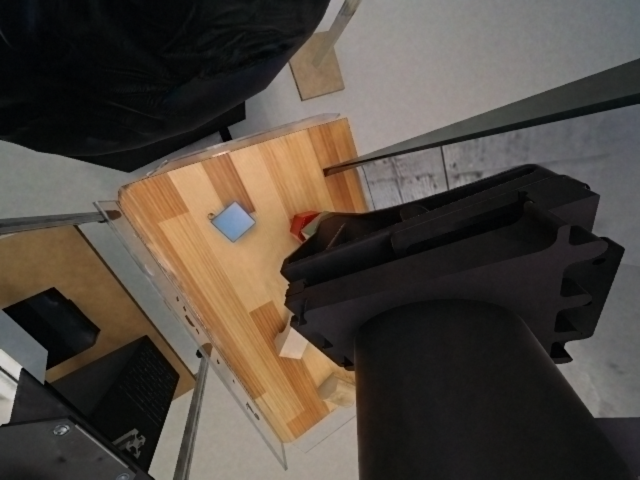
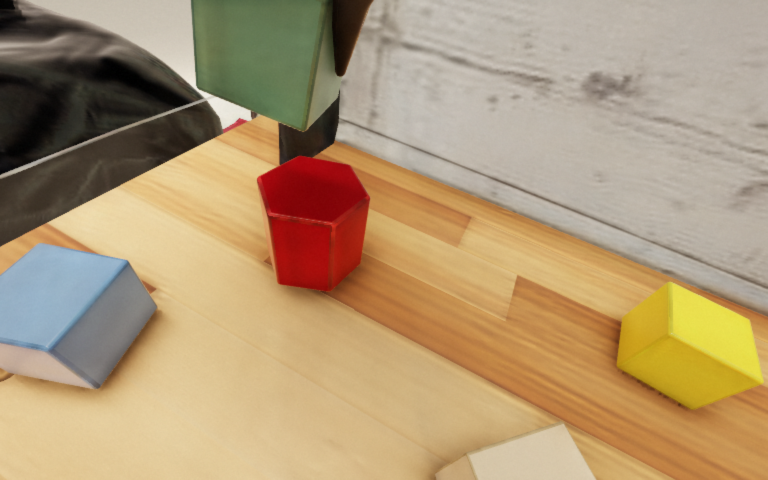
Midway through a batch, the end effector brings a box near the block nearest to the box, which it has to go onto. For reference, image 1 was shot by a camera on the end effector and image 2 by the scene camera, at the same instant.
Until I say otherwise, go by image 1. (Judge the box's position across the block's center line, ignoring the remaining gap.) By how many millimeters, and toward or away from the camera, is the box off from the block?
10.7 mm toward the camera.

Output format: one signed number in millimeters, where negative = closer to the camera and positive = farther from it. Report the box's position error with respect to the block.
-10.7

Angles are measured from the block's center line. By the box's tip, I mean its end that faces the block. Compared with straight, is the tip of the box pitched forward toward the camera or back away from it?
The tip is pitched forward toward the camera.

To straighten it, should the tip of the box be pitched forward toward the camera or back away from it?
The tip should be pitched back away from the camera.

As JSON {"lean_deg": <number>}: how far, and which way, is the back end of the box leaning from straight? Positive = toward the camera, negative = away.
{"lean_deg": -10.1}
